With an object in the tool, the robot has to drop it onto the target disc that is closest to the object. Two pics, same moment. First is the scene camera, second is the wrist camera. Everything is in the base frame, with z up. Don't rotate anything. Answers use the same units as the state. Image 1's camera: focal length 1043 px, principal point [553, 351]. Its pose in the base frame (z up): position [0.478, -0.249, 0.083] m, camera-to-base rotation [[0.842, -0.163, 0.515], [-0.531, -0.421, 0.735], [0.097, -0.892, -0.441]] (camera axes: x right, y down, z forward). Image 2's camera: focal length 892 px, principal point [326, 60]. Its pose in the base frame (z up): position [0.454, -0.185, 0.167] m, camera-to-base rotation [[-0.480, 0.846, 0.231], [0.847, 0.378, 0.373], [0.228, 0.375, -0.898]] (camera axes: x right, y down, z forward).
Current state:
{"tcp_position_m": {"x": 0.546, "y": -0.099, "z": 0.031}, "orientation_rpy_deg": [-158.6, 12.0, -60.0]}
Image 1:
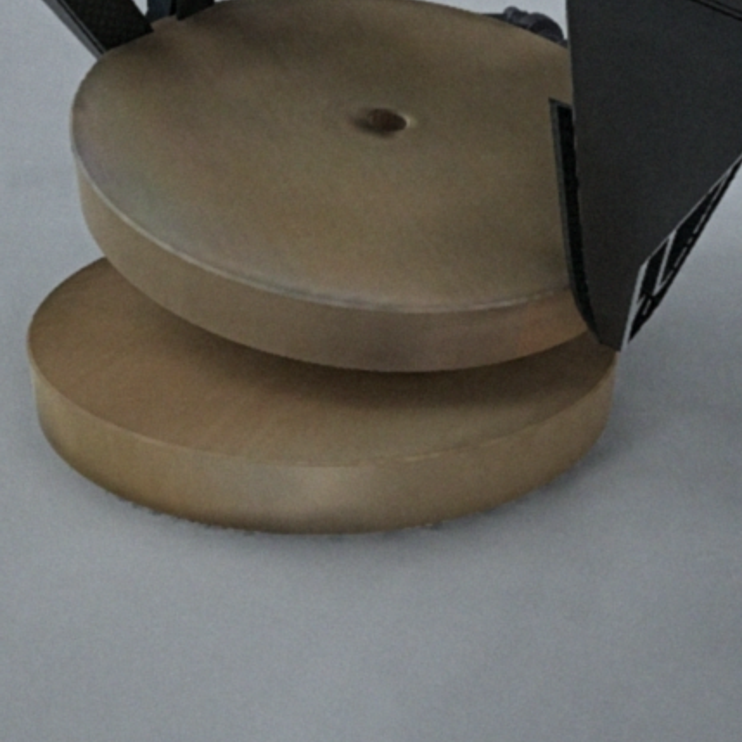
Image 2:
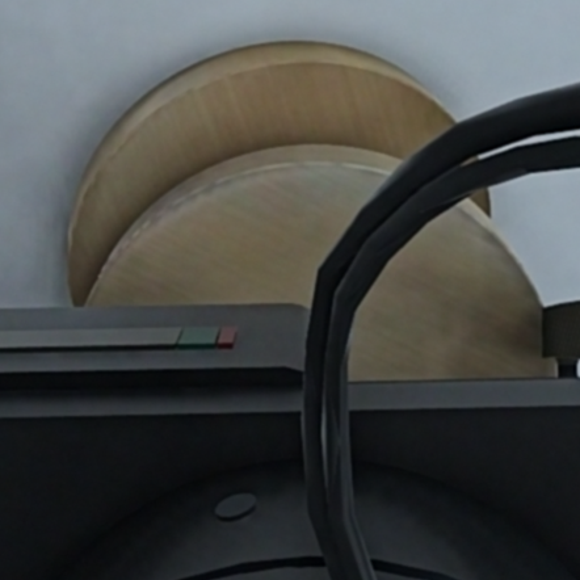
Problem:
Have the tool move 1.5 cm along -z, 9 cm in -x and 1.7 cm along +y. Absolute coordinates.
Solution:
{"x": 0.456, "y": -0.082, "z": 0.016}
